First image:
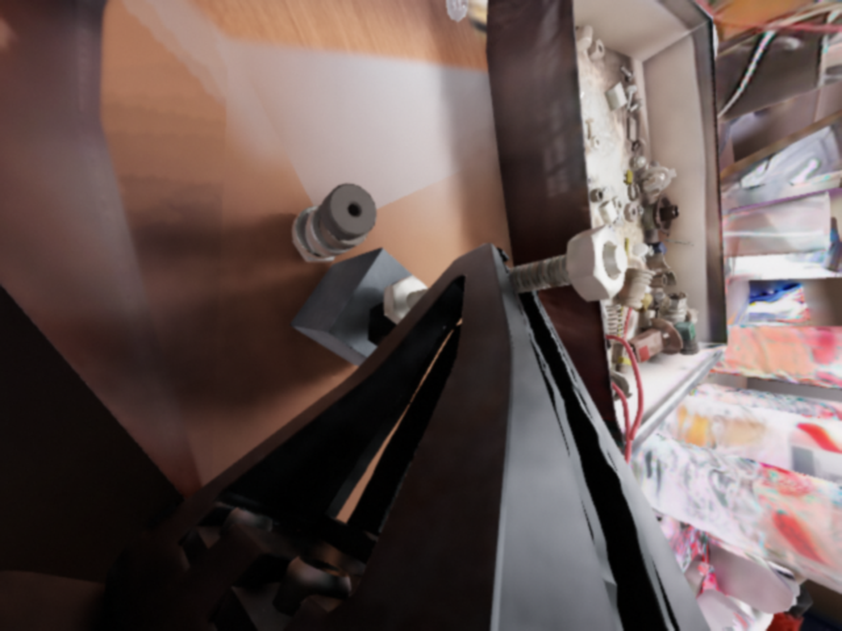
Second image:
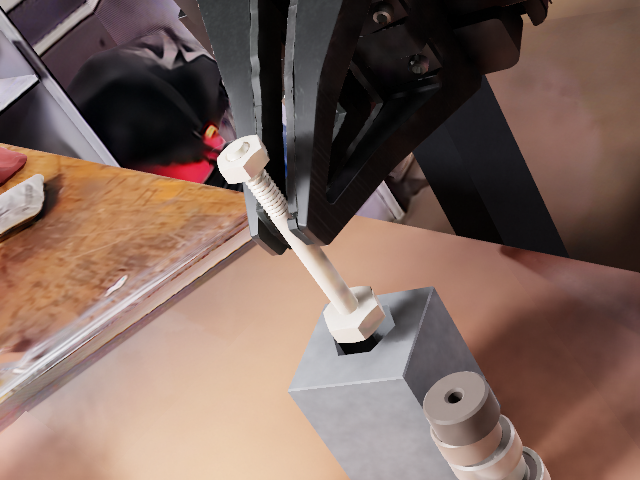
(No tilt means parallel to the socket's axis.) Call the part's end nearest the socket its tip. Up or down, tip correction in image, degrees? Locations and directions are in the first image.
Up 5.9°
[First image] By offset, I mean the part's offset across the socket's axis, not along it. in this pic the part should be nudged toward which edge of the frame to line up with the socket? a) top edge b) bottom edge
b
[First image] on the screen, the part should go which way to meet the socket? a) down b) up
a
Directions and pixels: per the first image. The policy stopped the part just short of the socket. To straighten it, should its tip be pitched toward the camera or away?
Its tip should be pitched away from the camera.
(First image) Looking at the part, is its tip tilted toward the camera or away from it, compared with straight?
toward
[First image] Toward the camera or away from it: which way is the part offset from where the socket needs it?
Toward
